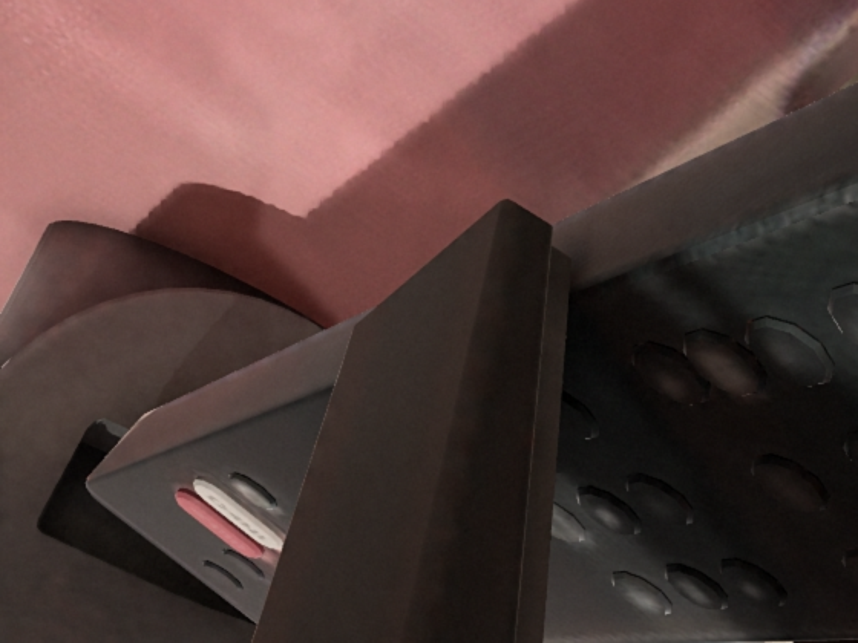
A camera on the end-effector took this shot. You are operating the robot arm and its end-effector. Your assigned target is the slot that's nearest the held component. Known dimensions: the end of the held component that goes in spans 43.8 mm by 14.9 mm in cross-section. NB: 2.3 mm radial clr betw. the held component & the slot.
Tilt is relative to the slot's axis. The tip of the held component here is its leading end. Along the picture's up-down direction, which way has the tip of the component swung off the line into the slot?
Upward
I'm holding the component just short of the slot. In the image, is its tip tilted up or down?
Up
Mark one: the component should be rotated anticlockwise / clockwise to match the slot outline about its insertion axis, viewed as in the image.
anticlockwise
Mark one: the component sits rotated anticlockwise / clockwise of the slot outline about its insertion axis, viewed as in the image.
clockwise
